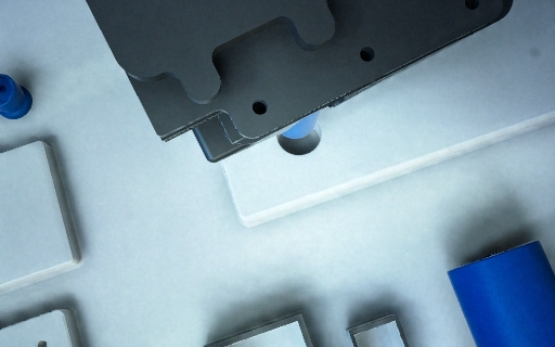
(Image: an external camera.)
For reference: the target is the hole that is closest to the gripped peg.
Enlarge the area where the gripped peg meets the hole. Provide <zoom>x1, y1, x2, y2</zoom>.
<zoom>230, 70, 360, 200</zoom>
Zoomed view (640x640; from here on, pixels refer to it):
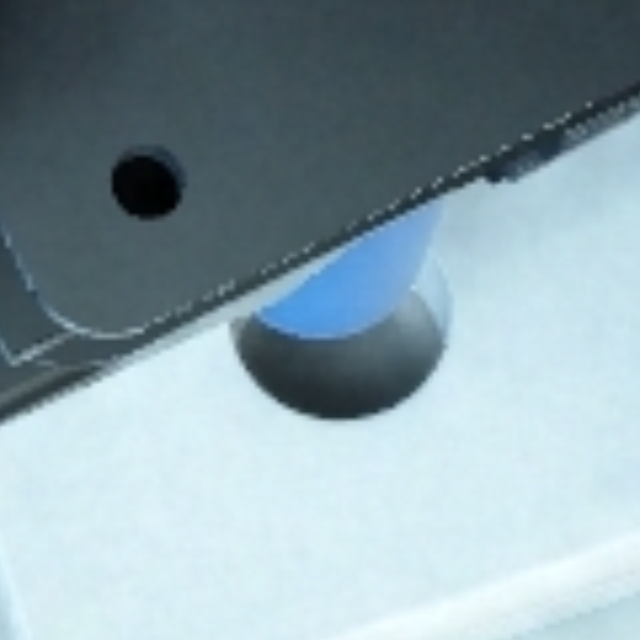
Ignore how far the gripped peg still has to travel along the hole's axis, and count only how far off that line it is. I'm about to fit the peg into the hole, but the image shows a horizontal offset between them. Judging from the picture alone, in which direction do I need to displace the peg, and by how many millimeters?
Right, 1.4 mm.
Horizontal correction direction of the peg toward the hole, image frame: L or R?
R
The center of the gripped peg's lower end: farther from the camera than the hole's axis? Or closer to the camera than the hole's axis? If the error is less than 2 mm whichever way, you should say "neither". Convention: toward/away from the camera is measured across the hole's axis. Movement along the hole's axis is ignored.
Farther
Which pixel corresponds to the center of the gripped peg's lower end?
(319, 232)
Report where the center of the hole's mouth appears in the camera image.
(340, 311)
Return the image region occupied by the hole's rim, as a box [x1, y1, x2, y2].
[230, 205, 450, 418]
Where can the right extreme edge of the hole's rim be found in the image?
(450, 308)
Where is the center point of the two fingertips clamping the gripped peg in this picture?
(333, 158)
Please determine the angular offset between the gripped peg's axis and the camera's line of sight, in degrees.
13°
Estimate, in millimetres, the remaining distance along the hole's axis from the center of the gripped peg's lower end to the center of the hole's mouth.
8.0 mm
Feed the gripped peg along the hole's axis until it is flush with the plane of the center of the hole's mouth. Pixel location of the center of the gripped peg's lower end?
(321, 265)
